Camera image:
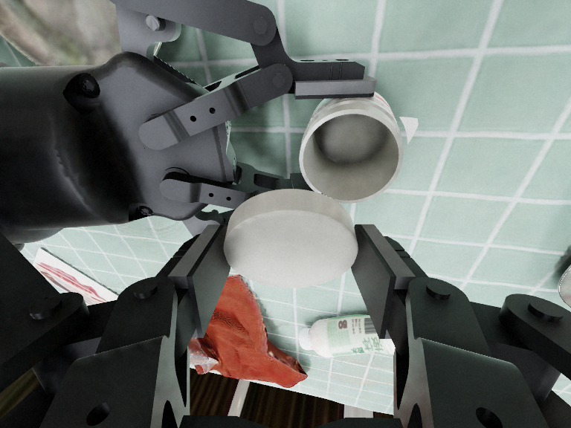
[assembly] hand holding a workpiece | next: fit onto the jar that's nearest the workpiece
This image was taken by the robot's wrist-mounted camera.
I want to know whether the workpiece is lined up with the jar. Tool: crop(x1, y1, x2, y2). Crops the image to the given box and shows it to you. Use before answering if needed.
crop(170, 10, 440, 280)
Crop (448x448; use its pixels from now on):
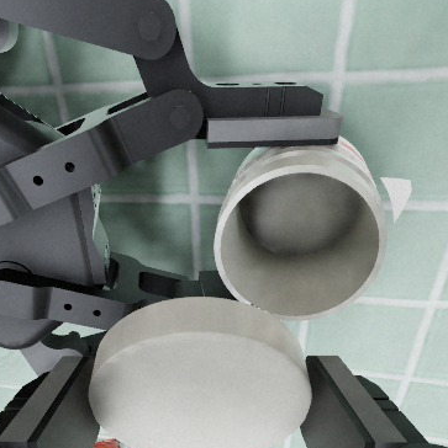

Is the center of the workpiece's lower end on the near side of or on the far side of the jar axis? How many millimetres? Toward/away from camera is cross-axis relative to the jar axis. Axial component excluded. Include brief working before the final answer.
Leading end at [199, 373], jar at [295, 252]
Gap along the axis ≈ 30.5 mm
Pushed straight on, it lands at [218, 310]
Its miss has a component of 70.6 px to the far side
Scale that way ≈ 2.97 px/mm
Offset = 70.6 / 2.97 = 23.8 mm
Answer: 23.8 mm to the far side

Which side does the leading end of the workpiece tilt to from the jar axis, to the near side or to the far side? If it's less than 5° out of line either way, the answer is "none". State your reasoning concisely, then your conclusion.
Leading end at [199, 373]
10 mm back along its center line: [199, 405]
If it were straight, that would be at [191, 400]
The difference has a component of 4.3 px to the far side
At about 2.85 px/mm, that's 4.3 / 2.85 = 1.5 mm
Its back end leans asin(1.5 / 10) = 9° that way, so its leading end points to the near side
Answer: near side

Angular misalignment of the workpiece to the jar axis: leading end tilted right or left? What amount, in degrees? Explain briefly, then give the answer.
Leading end at [199, 373]
10 mm back along its center line: [199, 405]
If it were straight, that would be at [191, 400]
The difference has a component of 8.9 px right
At about 4.13 px/mm, that's 8.9 / 4.13 = 2.2 mm
Its back end leans asin(2.2 / 10) = 13° that way, so its leading end points left
Answer: 13° left
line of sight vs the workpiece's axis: 52°
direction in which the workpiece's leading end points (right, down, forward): [0.01, -0.73, 0.69]
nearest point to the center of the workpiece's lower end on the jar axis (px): [293, 311]
